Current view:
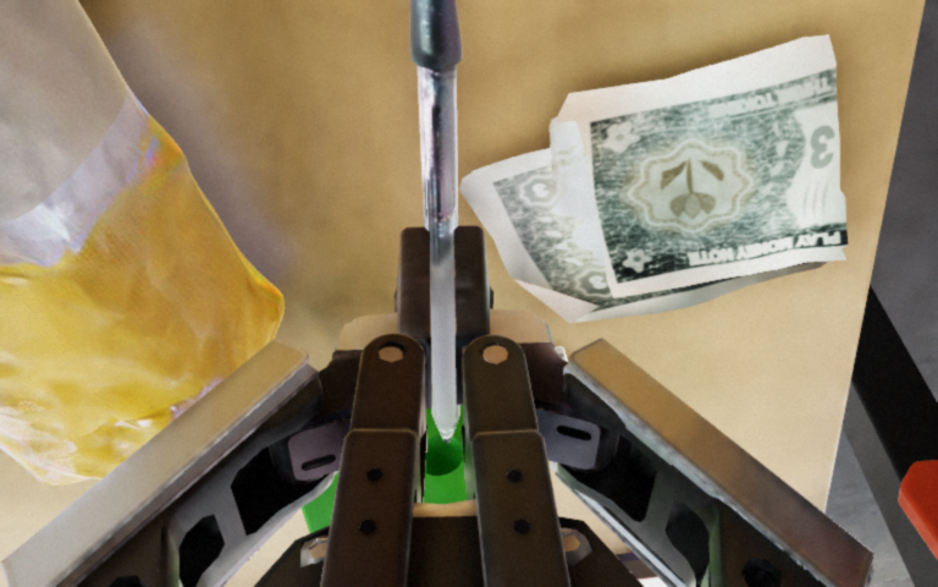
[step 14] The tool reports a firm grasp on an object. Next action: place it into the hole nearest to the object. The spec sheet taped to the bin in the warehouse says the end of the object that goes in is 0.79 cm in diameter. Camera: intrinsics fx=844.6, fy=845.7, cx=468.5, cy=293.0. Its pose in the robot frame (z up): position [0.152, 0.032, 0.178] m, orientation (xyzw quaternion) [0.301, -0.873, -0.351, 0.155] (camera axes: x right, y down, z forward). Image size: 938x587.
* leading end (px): (447, 440)
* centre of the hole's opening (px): (440, 455)
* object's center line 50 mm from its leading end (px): (441, 310)
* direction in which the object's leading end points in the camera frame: [0.01, 0.75, 0.66]
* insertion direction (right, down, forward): [0.13, 0.70, 0.71]
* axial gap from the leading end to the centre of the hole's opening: 2.8 mm
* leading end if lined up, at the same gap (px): (438, 449)
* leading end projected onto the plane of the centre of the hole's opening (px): (448, 446)
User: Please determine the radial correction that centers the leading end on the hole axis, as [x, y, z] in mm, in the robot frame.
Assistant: [1.7, 1.9, 2.6]
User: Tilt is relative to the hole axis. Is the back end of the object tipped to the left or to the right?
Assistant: right
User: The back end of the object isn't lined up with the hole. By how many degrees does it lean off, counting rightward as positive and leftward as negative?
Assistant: +8°
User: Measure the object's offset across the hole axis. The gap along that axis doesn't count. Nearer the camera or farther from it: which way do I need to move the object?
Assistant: Nearer the camera.
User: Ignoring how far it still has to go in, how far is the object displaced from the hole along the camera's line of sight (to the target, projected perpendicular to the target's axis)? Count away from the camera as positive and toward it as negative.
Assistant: +2.1 mm
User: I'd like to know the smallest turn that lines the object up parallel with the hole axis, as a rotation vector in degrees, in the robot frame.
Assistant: [-3, -3, 7]
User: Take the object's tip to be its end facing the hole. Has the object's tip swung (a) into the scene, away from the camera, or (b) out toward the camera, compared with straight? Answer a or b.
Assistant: b
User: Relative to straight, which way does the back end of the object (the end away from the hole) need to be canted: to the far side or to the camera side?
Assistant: Camera side
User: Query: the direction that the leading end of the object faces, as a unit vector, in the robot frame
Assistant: [-0.64, 0.77, 0.07]
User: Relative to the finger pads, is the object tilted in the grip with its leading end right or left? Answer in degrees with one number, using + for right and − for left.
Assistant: 1
